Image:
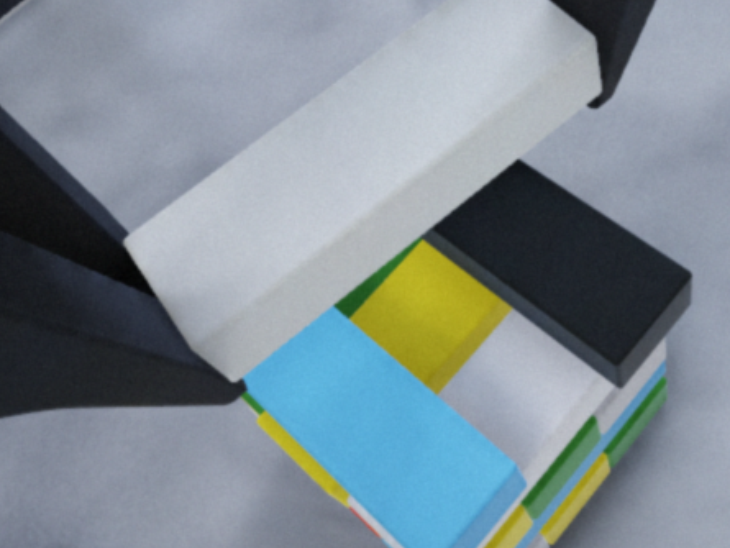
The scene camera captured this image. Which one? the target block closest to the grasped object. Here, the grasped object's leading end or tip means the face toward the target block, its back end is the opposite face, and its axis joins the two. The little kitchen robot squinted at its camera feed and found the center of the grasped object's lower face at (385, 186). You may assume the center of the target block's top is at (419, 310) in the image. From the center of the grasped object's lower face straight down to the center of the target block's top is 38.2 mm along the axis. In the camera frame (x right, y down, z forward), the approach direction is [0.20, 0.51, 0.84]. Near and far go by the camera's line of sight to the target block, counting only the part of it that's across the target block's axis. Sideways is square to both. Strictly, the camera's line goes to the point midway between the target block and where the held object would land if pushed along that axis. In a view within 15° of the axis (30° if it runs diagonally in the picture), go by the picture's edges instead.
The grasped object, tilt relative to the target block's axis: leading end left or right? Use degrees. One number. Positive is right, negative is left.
0.0
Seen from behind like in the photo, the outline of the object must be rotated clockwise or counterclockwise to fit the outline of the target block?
counterclockwise
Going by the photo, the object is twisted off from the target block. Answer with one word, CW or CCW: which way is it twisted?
CW
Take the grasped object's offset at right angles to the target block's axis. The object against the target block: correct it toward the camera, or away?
away
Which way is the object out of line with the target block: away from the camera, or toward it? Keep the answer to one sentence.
It is out of line toward the camera.
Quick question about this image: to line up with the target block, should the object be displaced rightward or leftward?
It should be displaced leftward.
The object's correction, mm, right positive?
-4.0 mm
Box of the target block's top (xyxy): [340, 237, 501, 390]
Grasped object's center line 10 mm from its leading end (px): (360, 137)
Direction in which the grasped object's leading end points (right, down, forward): [0.20, 0.51, 0.84]
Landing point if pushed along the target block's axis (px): (454, 316)
